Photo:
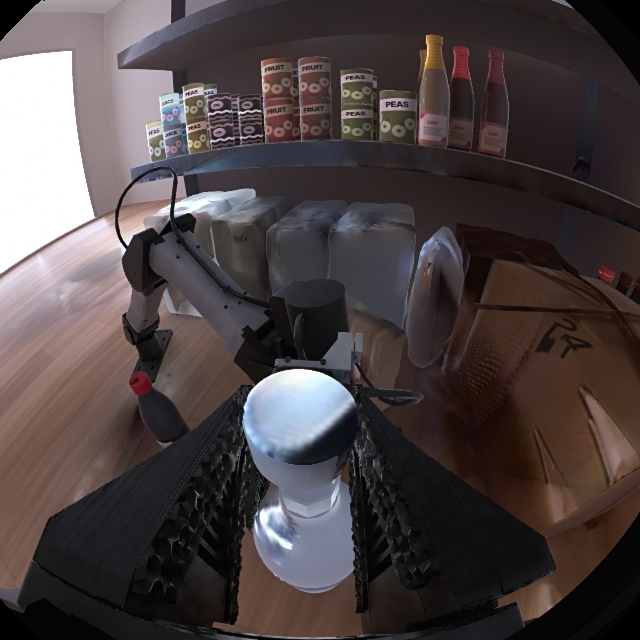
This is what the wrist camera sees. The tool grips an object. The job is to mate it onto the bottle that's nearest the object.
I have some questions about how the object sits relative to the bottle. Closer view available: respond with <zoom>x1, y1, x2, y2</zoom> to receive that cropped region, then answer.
<zoom>230, 370, 430, 570</zoom>
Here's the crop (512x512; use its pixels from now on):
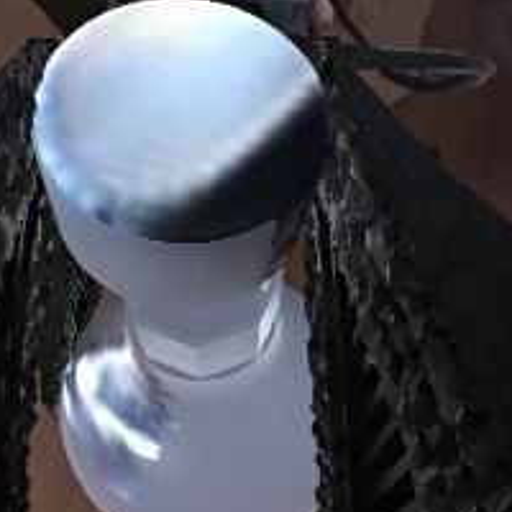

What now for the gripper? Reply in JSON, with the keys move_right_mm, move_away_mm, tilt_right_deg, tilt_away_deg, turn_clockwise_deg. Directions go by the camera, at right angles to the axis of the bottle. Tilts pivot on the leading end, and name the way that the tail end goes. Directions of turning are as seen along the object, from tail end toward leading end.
{"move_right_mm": 0.5, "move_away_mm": 3.2, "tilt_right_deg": -4, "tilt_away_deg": 2, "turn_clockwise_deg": 0}

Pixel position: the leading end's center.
(179, 194)

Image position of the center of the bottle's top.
(195, 269)

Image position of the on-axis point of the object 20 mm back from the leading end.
(178, 116)

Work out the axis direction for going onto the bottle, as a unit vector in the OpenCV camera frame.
[0.03, 0.81, 0.59]

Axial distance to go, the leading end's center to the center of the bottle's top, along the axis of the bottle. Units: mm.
34.0 mm

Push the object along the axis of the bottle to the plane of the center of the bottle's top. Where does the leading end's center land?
(195, 286)

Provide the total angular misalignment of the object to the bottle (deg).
4°
